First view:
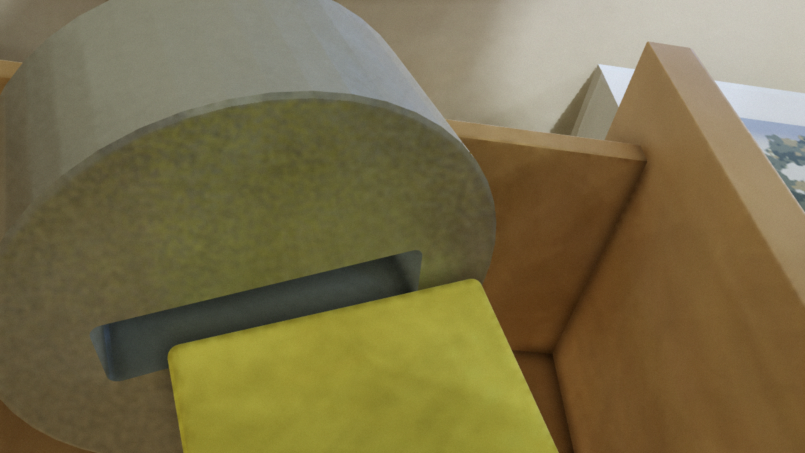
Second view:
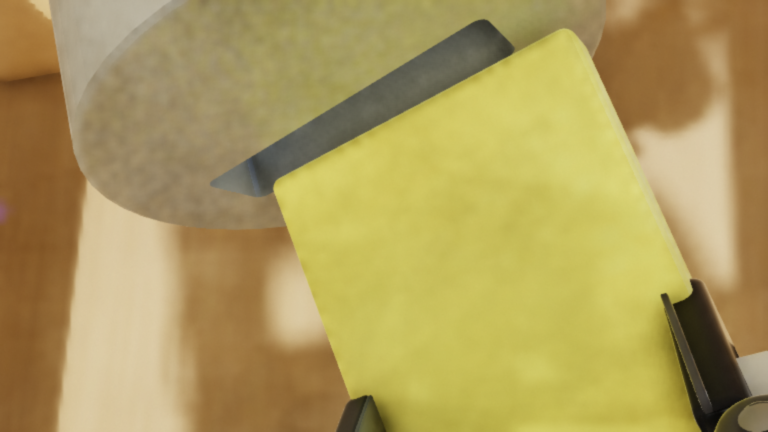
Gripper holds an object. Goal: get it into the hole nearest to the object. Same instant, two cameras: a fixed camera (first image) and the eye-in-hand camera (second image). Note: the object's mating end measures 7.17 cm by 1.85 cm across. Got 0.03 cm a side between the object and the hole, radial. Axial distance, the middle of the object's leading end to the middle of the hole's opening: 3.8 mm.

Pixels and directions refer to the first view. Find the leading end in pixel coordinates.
(330, 324)

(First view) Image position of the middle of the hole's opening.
(271, 313)

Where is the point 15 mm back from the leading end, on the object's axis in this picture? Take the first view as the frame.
(349, 384)

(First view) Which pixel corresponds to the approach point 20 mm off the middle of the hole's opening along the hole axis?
(296, 385)

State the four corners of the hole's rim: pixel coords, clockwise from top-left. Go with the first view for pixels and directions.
(87, 329), (423, 246), (416, 300), (108, 384)

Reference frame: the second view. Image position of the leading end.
(418, 113)

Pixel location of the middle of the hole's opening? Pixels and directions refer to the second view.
(354, 121)

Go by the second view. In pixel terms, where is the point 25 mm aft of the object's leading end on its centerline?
(463, 221)

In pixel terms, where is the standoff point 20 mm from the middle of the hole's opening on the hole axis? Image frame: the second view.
(381, 203)

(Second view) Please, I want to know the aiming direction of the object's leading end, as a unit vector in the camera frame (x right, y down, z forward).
[-0.37, -0.92, 0.13]

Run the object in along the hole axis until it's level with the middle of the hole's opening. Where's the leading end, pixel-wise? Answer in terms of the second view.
(413, 98)

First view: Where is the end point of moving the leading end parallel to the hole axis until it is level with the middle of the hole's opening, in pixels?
(325, 312)

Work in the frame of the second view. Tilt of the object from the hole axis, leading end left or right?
Left

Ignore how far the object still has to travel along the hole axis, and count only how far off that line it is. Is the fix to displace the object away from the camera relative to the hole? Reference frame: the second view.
Yes

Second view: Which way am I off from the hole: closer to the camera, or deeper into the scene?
Closer to the camera.

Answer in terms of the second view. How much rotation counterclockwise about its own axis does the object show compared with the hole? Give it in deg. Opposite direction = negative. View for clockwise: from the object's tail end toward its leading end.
-1.5

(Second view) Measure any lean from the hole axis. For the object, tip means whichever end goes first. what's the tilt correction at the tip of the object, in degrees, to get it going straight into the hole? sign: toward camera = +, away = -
-11.9°

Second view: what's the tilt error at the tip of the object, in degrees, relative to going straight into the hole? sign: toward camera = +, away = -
+11.9°

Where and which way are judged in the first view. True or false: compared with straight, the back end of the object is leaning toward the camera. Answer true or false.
false

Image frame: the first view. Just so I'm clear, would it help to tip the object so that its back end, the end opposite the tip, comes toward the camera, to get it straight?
Yes
